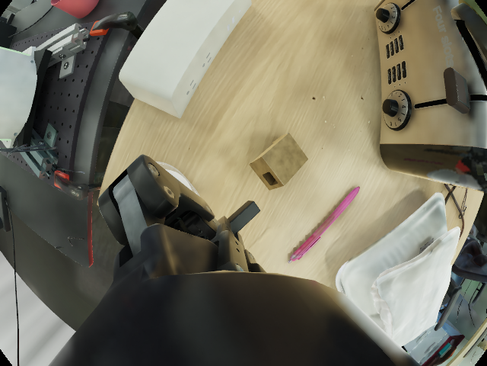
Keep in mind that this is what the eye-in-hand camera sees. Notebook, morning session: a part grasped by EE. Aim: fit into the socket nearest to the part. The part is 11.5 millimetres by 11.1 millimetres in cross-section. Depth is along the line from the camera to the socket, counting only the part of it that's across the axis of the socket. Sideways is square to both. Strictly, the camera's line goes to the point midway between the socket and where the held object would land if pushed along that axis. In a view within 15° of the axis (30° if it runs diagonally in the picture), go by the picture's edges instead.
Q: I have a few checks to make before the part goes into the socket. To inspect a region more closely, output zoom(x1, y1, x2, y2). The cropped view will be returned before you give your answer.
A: zoom(220, 140, 330, 250)
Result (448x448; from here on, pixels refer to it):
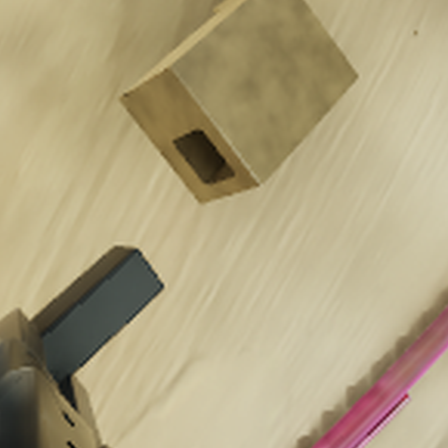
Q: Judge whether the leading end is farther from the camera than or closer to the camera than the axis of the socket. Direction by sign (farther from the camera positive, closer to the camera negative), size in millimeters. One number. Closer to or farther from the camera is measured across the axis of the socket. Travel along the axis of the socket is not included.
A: -0.2
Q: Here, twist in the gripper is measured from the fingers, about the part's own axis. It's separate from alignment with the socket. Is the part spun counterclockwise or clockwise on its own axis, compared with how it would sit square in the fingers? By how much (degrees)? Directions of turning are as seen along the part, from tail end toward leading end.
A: Clockwise, 7°
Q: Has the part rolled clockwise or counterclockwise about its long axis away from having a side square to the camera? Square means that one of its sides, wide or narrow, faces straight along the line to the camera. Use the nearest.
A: Clockwise
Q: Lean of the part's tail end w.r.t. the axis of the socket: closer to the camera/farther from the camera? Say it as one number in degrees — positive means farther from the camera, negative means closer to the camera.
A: 5
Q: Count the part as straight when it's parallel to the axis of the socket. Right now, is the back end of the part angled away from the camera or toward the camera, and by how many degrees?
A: Away from the camera, 5 degrees
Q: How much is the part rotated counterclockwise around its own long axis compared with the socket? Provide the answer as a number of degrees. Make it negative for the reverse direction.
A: -8
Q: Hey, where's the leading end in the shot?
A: x=141, y=265
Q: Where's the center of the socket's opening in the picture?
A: x=203, y=157
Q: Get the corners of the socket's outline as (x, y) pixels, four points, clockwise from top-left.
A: x=170, y=141, x=200, y=127, x=237, y=175, x=205, y=186
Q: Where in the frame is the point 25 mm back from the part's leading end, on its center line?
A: x=54, y=344
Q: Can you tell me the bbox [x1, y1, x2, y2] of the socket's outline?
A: [170, 127, 237, 186]
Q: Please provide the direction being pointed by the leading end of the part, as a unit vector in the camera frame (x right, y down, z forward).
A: [0.71, -0.60, 0.35]
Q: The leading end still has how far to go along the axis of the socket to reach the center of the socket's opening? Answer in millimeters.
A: 29.6 mm
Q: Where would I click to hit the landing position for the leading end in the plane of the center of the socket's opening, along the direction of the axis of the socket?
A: x=224, y=178
